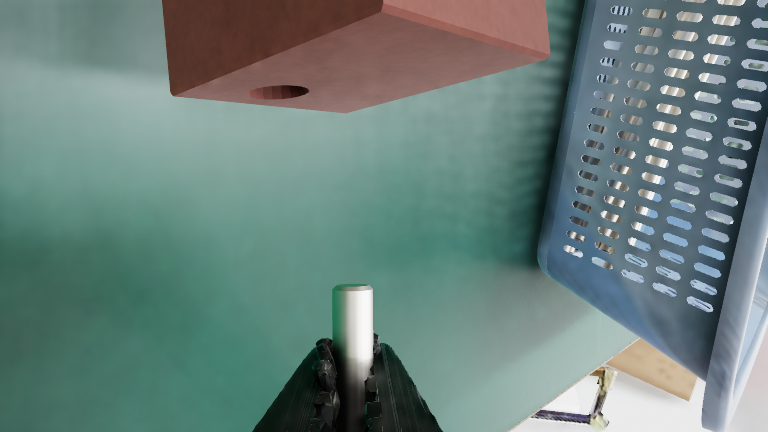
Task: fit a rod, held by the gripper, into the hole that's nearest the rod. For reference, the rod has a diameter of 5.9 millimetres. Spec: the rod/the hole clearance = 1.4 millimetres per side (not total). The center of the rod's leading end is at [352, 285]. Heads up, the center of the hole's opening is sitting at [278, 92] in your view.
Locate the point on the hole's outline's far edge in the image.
[280, 99]

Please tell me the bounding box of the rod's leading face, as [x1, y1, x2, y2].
[332, 283, 372, 287]

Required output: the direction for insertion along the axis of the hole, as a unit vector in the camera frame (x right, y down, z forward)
[-0.09, -1.00, 0.01]

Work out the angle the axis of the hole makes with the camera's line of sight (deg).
77°

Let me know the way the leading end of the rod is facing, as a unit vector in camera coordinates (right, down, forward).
[-0.01, -1.00, 0.02]

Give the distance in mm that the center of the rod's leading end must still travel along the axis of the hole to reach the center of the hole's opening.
28.9 mm

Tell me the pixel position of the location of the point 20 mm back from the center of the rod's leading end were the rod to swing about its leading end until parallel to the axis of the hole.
[365, 420]

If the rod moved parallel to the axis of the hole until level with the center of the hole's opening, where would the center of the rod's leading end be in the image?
[334, 91]

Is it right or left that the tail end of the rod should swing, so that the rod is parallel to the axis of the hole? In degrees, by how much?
right, 5°

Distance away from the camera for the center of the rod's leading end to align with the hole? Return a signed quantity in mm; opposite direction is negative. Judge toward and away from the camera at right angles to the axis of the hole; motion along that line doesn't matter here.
-1.5

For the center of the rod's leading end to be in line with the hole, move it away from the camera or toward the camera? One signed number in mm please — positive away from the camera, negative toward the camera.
-1.5

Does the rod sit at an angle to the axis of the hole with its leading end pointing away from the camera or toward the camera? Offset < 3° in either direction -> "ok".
ok
